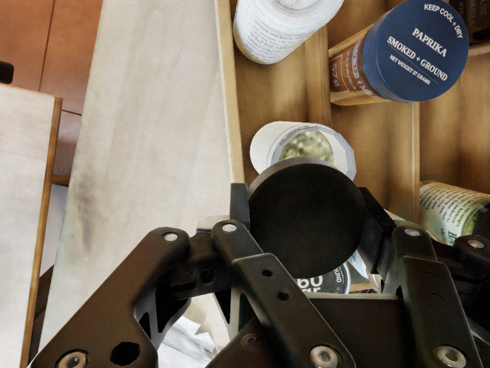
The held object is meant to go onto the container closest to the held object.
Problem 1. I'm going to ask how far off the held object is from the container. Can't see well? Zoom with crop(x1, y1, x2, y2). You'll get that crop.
crop(160, 60, 420, 320)
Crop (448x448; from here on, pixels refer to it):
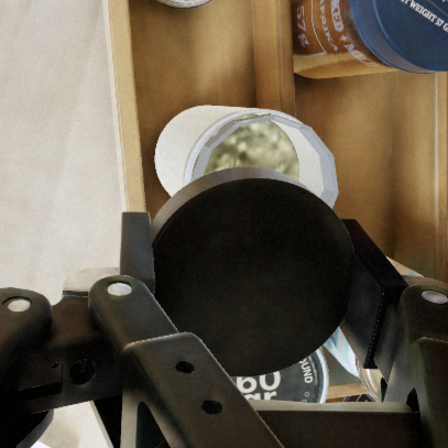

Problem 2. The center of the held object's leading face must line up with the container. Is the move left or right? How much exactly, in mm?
16.1 mm right

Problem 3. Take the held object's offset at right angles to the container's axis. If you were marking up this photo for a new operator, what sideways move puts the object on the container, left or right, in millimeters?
Right, 16.1 mm

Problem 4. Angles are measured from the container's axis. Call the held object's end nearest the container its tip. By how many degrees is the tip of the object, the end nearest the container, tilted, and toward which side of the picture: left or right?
2° to the right

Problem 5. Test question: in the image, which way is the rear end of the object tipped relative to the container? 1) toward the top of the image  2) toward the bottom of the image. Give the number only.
2

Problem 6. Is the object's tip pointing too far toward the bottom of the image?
No

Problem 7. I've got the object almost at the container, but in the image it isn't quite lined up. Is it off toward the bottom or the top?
bottom

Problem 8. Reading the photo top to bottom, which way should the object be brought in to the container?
Toward the top

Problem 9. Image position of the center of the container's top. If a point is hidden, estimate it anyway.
[267, 188]

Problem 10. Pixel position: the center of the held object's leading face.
[240, 264]

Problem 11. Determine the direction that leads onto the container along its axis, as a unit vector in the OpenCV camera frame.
[-0.09, -0.18, 0.98]

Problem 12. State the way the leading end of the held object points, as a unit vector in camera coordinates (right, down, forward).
[-0.05, -0.29, 0.96]

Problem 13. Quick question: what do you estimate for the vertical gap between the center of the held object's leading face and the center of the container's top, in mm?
33.8

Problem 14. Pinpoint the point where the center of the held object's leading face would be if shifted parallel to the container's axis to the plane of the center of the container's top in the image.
[214, 235]

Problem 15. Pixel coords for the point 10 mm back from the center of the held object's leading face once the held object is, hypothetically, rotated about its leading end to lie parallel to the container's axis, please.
[249, 275]

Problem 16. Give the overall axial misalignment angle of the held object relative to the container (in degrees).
7
